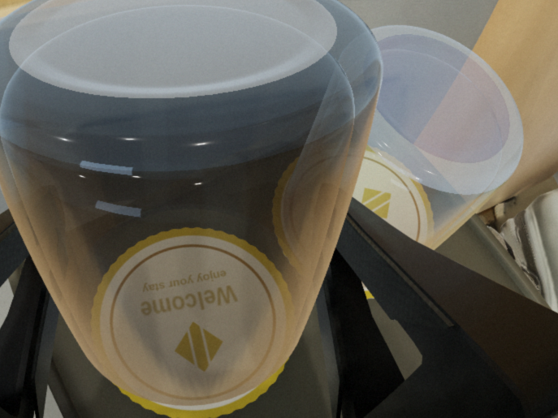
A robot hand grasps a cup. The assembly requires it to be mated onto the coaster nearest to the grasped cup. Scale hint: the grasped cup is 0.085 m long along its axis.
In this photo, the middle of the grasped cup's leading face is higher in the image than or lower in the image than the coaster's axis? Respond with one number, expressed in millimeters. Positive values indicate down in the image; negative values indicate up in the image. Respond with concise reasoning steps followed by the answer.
Lower end at (187, 291), coaster at (192, 319)
Gap along the axis ≈ 36.5 mm
Pushed straight on, it lands at (191, 311)
Its miss has a component of 7.8 px up in the image
Scale that way ≈ 2.46 px/mm
Offset = 7.8 / 2.46 = 3.2 mm
Answer: -3.2
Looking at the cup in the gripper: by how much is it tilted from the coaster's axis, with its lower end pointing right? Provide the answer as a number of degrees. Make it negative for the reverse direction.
0
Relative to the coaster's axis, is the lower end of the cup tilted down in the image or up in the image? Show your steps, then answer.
Lower end at (187, 291)
50 mm back along its center line: (180, 172)
If it were straight, that would be at (178, 230)
The difference has a component of 61.5 px up in the image
At about 4.49 px/mm, that's 61.5 / 4.49 = 13.7 mm
Its rear end leans asin(13.7 / 50) = 16° that way, so its lower end points down in the image
Answer: down
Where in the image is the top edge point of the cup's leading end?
(189, 203)
